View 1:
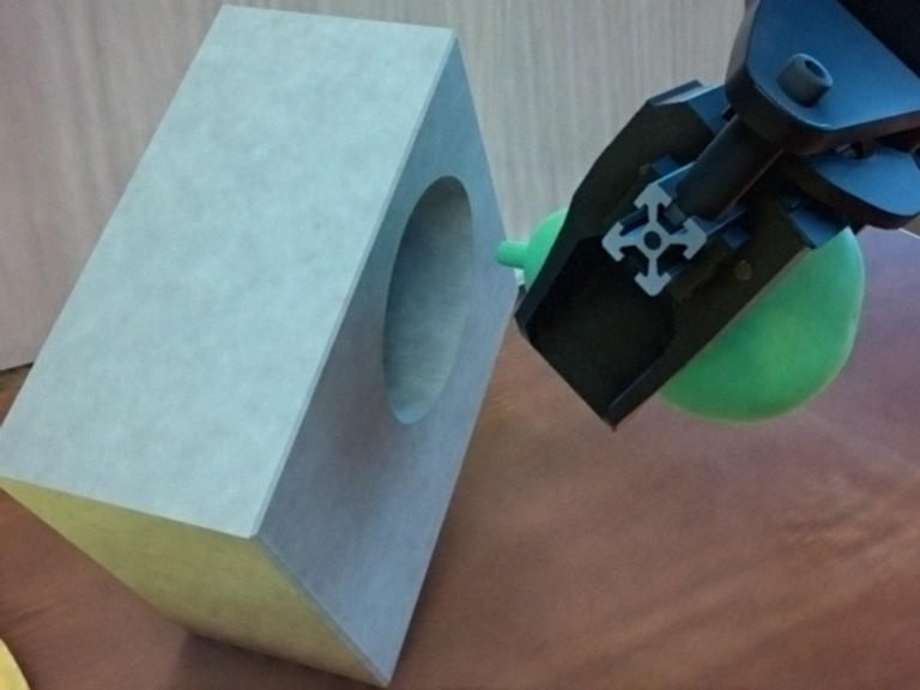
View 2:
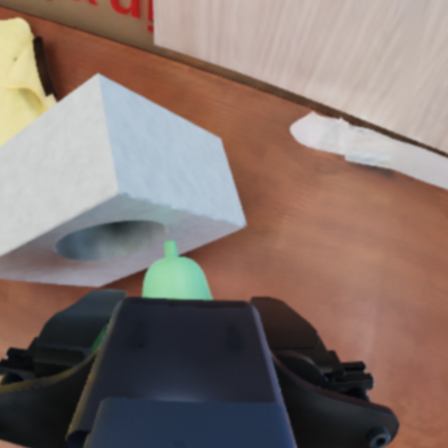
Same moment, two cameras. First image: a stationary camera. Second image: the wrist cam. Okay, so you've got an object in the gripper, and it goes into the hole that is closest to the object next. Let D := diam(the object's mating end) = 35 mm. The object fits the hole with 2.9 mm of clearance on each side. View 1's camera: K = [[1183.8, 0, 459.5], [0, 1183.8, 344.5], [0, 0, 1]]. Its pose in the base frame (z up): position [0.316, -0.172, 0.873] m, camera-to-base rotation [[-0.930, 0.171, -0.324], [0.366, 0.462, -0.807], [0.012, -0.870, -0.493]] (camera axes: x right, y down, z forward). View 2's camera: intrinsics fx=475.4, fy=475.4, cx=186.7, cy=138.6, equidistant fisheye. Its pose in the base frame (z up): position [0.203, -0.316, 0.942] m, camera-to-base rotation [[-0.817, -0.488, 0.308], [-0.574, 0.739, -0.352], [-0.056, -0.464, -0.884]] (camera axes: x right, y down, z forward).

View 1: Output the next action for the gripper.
Swing the object's back end 7.1° to the far side, pivoting on its leading end. Move the object 10 mm toward the bottom of the picture and 18 mm to the near side. Then push it straight in.

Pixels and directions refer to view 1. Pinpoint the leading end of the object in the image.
(498, 252)

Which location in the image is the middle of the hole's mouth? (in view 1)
(432, 299)

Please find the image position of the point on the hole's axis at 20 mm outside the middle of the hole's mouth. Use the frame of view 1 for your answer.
(551, 320)

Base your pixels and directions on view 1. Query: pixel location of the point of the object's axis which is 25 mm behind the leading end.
(635, 277)

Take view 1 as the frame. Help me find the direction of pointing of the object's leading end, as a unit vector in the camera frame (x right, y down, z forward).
[-0.89, -0.20, 0.41]

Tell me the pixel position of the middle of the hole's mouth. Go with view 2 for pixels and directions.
(111, 242)

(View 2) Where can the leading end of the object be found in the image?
(170, 241)

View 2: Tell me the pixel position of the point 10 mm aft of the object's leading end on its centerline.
(173, 269)

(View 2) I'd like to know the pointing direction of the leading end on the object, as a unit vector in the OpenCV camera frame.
[-0.11, -0.86, 0.50]

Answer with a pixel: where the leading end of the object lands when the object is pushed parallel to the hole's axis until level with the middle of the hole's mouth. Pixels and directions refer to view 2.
(167, 228)

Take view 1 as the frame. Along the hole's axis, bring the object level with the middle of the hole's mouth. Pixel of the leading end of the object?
(473, 248)

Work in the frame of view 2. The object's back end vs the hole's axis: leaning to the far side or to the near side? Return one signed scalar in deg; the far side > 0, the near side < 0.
-1.5

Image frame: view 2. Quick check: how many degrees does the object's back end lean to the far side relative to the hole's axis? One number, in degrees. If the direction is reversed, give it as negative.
-1.5
